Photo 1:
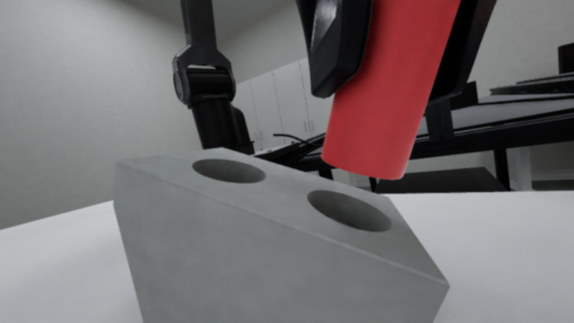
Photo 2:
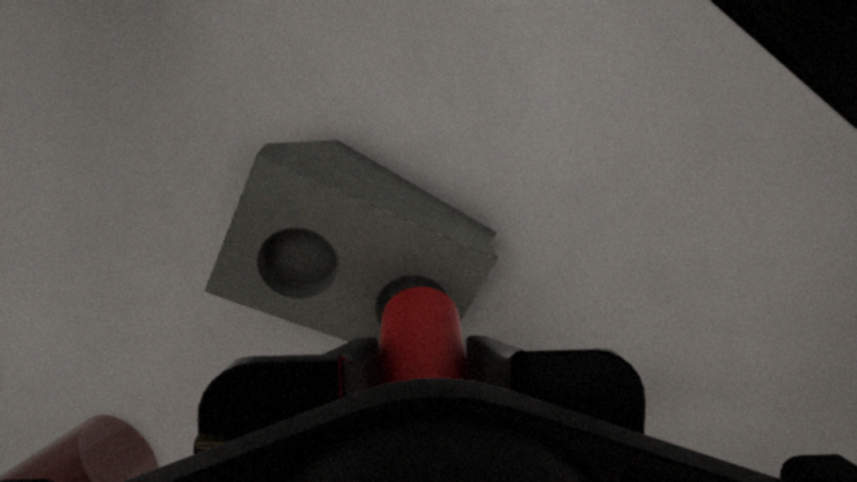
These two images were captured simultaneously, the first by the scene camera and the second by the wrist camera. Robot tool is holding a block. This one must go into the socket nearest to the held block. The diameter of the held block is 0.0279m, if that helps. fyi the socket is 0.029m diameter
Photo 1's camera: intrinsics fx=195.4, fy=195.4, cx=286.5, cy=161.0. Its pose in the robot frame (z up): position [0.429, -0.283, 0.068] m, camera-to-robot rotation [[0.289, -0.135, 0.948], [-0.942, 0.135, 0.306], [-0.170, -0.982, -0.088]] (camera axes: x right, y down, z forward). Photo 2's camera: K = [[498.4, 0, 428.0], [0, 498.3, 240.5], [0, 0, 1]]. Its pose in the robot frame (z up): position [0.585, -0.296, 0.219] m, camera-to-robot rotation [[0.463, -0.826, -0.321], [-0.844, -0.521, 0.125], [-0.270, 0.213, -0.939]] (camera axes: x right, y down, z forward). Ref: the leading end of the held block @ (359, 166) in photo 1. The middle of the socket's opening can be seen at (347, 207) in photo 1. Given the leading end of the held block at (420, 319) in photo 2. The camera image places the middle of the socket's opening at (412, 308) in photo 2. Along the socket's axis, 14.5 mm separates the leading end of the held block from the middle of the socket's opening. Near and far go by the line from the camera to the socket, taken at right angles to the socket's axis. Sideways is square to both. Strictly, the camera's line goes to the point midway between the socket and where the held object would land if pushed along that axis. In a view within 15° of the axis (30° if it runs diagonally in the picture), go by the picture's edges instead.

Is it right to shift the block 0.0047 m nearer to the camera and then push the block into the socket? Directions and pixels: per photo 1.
Not yet. Tilt the block's back end 2 degrees to the right and 3 degrees further from the camera, pivoting on its leading end. Then make that move, and guide it straight in.
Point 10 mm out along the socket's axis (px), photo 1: (355, 180)
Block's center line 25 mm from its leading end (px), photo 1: (378, 93)
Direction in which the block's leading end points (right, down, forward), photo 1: [-0.17, 0.96, 0.24]
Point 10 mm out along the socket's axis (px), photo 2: (413, 322)
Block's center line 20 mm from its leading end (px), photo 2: (421, 353)
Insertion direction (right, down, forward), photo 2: [-0.10, -0.41, 0.91]
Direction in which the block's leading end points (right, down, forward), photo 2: [-0.03, -0.42, 0.91]
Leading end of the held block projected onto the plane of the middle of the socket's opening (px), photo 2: (417, 298)
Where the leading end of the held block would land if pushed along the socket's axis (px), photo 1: (347, 202)
